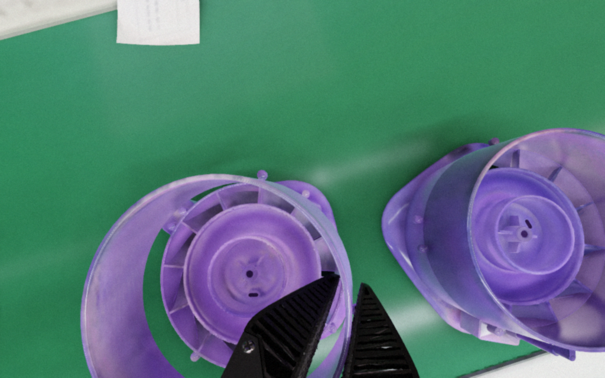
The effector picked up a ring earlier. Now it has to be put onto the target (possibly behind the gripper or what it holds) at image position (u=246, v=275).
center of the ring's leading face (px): [243, 286]
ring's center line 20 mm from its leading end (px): [232, 294]
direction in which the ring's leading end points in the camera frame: [0.07, 0.10, 0.99]

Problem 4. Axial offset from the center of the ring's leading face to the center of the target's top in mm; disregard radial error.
Hard to tell when looking along the axis: about 2 to 23 mm. A look from the side would settle it.
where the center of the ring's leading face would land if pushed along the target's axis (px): [247, 282]

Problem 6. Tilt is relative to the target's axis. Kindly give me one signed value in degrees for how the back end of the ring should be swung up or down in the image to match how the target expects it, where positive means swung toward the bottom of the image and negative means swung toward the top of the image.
-2.8°

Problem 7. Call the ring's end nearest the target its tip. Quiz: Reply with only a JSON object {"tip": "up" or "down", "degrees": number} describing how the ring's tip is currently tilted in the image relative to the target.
{"tip": "up", "degrees": 2.8}

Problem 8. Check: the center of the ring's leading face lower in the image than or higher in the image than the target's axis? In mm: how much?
4.2 mm lower

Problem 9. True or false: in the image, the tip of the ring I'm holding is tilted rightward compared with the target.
True

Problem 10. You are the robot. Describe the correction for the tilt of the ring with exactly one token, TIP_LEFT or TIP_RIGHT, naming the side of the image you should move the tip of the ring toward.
TIP_LEFT

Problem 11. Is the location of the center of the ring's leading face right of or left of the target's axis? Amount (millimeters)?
0.2 mm right
